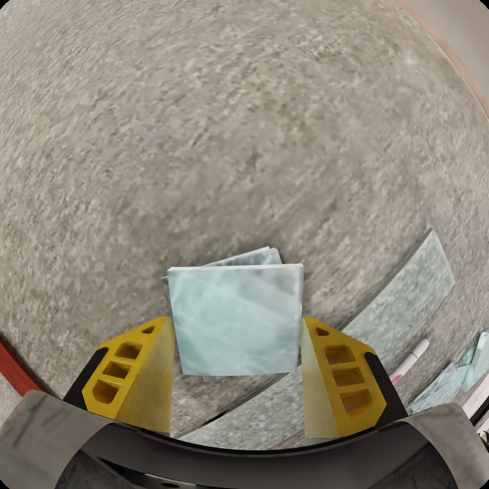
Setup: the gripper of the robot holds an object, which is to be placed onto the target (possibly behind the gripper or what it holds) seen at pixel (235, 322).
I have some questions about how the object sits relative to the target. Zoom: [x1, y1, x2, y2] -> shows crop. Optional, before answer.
[90, 170, 380, 460]
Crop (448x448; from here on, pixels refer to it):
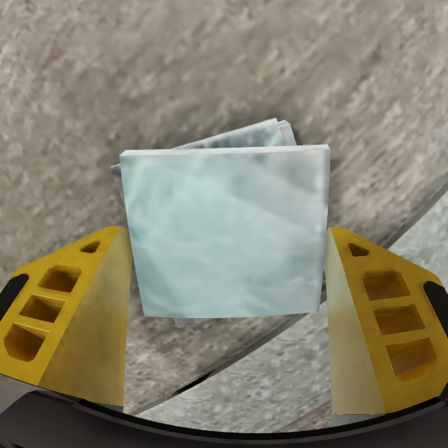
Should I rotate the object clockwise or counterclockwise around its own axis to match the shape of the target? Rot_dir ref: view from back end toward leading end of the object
Counterclockwise
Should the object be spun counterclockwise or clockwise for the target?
Counterclockwise
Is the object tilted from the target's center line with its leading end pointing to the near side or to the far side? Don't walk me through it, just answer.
Near side
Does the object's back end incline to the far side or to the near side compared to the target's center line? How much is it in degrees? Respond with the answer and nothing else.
Far side, 5.5 deg
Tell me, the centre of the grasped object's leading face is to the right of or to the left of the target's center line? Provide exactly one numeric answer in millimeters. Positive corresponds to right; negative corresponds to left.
0.5
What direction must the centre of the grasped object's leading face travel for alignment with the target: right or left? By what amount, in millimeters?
Left, 0.5 mm
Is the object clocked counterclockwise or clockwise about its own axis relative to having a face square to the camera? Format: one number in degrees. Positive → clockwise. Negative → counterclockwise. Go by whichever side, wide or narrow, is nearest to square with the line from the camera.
-10.7
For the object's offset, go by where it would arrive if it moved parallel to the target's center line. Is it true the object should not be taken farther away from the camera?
No
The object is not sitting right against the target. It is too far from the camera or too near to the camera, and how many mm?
Too near to the camera, by 3.7 mm.
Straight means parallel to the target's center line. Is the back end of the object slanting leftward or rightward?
It slants leftward.
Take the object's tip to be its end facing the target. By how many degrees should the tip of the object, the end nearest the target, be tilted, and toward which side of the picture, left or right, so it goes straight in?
6.3° to the left
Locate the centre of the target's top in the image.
[224, 235]
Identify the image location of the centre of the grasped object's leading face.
[226, 240]
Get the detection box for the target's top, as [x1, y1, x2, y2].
[108, 114, 328, 328]
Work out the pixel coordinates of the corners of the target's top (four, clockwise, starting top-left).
[108, 167], [282, 114], [328, 286], [177, 328]
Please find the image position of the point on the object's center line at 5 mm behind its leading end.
[225, 247]
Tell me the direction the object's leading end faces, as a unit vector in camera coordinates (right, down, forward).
[0.05, -0.20, 0.98]
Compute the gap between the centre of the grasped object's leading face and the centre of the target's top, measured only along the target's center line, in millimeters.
11.7 mm
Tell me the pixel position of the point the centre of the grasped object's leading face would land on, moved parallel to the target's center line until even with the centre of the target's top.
[225, 226]
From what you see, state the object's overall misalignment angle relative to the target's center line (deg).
8.4 deg
